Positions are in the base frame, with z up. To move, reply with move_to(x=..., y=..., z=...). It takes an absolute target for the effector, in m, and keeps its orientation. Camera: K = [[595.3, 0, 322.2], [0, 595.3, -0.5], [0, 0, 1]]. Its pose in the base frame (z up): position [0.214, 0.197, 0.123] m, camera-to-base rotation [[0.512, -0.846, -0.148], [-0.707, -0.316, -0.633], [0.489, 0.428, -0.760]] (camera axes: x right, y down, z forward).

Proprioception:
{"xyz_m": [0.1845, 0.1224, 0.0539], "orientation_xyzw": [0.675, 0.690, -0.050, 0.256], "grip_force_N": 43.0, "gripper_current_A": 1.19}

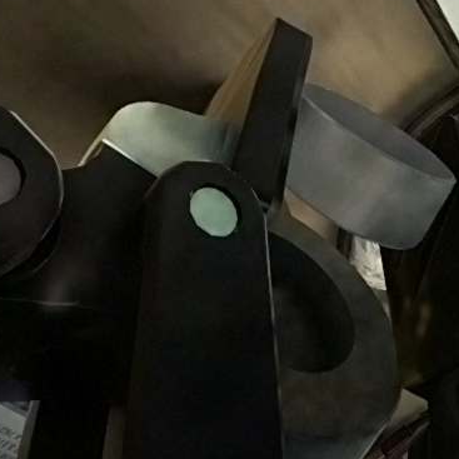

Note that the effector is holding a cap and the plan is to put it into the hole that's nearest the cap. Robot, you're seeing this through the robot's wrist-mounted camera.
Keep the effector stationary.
move_to(x=0.1845, y=0.1224, z=0.0539)
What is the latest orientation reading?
[0.675, 0.690, -0.050, 0.256]
